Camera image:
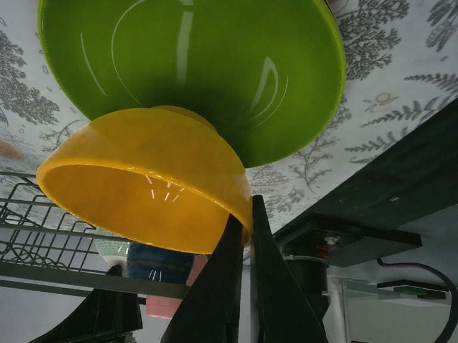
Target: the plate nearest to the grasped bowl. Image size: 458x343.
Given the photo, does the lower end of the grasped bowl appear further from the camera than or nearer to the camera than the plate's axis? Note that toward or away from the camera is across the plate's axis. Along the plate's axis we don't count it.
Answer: further
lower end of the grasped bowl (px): (180, 134)
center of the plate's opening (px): (193, 97)
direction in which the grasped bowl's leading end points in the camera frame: [0.19, -0.84, 0.51]
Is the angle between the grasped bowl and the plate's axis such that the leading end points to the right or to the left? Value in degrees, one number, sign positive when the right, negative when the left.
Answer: 5
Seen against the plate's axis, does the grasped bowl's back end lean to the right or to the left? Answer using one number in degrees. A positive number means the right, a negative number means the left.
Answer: -5
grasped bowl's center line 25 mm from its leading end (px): (168, 166)
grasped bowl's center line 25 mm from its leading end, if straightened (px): (172, 168)
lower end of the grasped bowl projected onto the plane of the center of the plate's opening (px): (181, 131)
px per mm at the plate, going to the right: 1.9
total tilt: 5 deg
